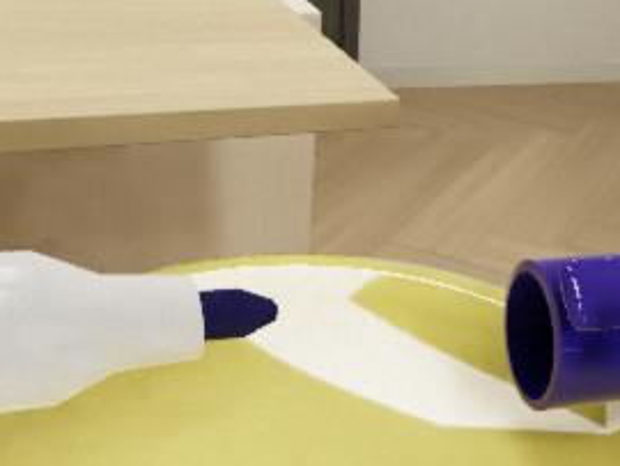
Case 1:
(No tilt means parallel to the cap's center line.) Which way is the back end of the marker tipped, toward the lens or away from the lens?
Toward the lens
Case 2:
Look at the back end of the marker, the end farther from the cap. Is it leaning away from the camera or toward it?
Toward it
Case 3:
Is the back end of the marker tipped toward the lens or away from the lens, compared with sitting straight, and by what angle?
Toward the lens, 10°
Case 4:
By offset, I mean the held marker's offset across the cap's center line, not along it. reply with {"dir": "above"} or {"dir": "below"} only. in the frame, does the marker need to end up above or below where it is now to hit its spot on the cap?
{"dir": "below"}
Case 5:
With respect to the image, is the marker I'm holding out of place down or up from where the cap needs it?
up
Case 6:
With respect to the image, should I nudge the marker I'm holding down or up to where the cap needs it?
down
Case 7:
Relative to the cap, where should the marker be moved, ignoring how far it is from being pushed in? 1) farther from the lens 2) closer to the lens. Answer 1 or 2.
1
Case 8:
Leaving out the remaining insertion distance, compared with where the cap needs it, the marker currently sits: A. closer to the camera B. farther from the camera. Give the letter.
A
